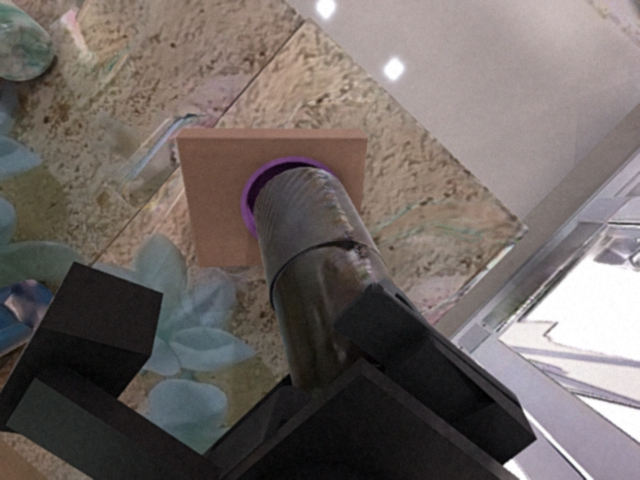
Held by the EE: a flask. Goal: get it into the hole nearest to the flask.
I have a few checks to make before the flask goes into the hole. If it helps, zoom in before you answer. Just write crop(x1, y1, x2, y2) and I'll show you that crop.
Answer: crop(150, 90, 440, 380)
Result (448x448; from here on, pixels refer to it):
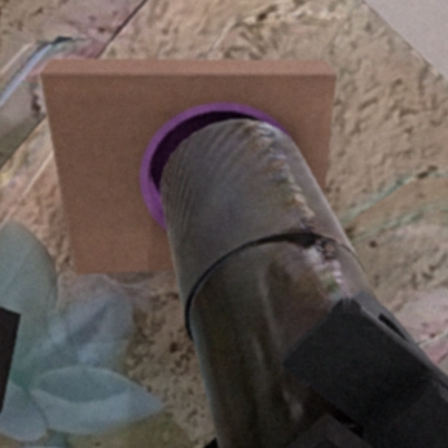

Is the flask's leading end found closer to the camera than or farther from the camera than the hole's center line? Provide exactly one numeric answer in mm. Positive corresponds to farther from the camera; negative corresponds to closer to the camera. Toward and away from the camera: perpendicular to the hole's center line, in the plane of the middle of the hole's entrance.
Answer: 0

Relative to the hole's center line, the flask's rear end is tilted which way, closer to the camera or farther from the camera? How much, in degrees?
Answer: Farther, 7°

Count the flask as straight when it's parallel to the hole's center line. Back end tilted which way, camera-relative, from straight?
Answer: Away from the camera.

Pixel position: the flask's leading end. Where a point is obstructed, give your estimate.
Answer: (234, 186)

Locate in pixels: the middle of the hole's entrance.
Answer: (222, 181)

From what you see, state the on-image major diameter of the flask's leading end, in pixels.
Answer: 147 px

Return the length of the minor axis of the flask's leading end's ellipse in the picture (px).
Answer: 122 px

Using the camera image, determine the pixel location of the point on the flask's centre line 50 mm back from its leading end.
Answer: (254, 242)

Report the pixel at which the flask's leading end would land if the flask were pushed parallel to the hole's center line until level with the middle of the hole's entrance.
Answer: (233, 179)

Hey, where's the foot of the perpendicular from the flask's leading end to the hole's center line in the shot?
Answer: (223, 187)

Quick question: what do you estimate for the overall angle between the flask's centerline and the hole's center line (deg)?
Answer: 9°
